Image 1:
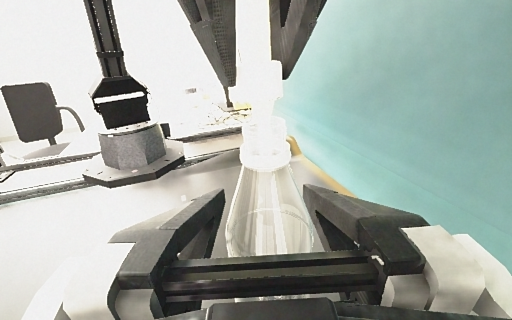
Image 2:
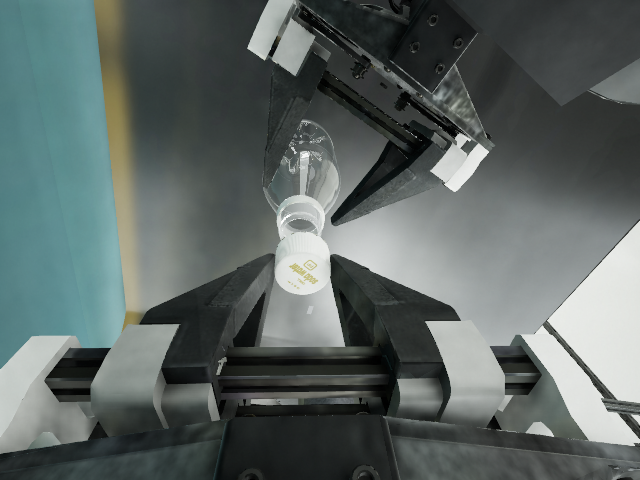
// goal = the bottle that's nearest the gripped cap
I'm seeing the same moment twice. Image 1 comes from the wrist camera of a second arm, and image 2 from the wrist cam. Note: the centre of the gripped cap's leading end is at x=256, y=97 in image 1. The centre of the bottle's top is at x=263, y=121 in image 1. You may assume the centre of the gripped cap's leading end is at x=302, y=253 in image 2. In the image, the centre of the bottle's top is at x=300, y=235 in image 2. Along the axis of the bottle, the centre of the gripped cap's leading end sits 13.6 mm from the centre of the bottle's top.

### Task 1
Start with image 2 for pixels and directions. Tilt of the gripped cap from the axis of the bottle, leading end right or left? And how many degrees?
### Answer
Left, 1 deg

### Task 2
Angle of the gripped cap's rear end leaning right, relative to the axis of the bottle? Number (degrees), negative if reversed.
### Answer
1

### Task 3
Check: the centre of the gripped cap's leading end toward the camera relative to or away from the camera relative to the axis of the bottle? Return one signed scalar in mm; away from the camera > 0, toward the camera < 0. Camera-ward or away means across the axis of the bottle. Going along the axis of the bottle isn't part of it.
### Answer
4.2

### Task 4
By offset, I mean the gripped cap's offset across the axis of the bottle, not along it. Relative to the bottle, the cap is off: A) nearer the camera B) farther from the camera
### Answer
B

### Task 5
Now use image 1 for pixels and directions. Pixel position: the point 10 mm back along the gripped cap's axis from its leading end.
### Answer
x=254, y=79

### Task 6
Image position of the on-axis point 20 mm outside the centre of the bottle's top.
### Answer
x=262, y=86

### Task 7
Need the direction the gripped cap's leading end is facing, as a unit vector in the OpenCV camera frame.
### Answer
[0.08, 0.90, 0.43]

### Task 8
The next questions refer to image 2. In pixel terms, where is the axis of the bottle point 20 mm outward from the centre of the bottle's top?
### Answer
x=299, y=254

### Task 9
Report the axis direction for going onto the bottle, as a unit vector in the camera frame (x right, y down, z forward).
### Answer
[-0.04, -0.53, 0.85]

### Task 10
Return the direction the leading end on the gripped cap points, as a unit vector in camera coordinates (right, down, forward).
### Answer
[-0.05, -0.55, 0.83]

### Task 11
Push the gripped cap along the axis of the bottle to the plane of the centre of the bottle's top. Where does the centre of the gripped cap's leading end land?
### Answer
x=302, y=241

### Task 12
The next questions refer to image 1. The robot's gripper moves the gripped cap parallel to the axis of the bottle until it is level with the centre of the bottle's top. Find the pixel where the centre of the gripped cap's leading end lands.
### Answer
x=257, y=120
